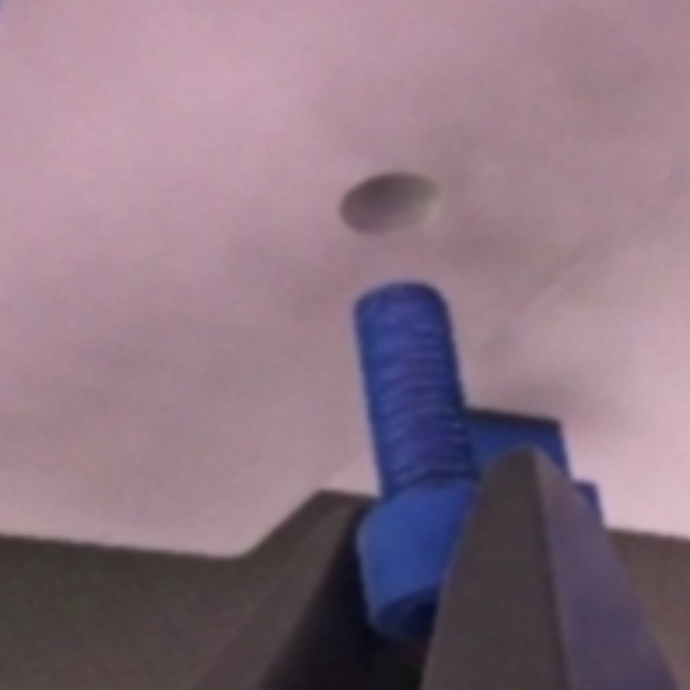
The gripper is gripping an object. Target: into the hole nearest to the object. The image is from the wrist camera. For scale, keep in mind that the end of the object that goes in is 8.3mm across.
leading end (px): [400, 307]
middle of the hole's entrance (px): [391, 206]
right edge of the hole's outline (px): [442, 197]
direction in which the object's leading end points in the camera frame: [-0.15, -0.85, 0.50]
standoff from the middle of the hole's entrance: 9.1 mm
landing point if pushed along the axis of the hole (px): [385, 223]
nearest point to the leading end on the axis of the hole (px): [406, 292]
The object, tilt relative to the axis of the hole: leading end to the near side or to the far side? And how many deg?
0 degrees
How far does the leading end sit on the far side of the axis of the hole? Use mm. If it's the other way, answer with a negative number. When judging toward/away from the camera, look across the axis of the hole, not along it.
2.4
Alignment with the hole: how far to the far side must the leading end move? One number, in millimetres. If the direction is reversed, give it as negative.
-2.4
